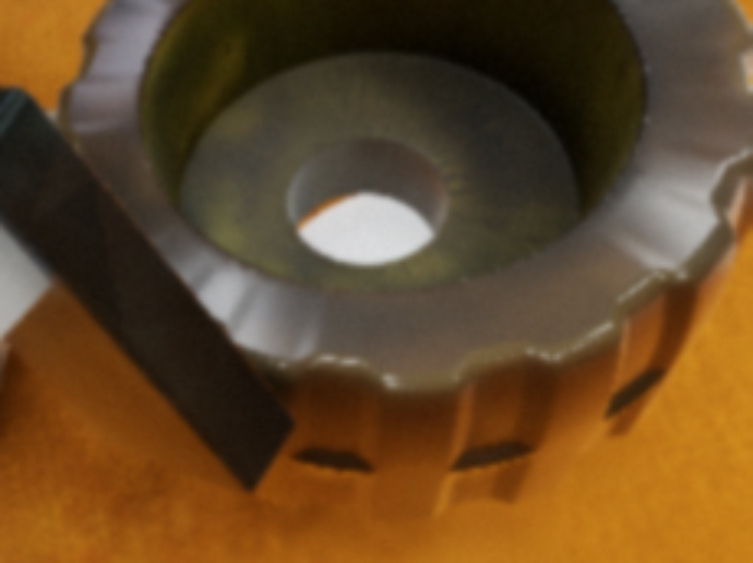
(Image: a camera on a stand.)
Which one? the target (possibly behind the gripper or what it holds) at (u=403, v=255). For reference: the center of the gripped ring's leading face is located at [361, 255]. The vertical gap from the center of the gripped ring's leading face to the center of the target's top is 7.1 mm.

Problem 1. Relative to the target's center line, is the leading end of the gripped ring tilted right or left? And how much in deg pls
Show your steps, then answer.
Leading end at [361, 255]
30 mm back along its center line: [371, 97]
If it were straight, that would be at [346, 84]
The difference has a component of 24.2 px right
At about 12.04 px/mm, that's 24.2 / 12.04 = 2.0 mm
Its top leans asin(2.0 / 30) = 4° that way, so its leading end points left
Final answer: left, 4°
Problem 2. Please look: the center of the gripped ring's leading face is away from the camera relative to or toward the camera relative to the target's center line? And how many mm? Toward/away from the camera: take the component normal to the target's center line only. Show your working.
Leading end at [361, 255], target at [403, 255]
Gap along the axis ≈ 7.1 mm
Pushed straight on, it lands at [364, 286]
Its miss has a component of 29.8 px toward the camera
Scale that way ≈ 7.21 px/mm
Offset = 29.8 / 7.21 = 4.1 mm
Final answer: toward, 4.1 mm
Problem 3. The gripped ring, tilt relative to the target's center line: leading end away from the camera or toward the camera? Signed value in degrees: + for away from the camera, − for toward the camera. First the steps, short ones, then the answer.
If it were straight, the gripped ring would be seen about 32° from end-on
It's seen about 28° from end-on
Its top leans 32 - 28 = 4° toward the camera, so its leading end points away from the camera
Final answer: 4
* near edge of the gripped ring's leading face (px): [374, 525]
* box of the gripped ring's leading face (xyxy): [94, 41, 689, 525]
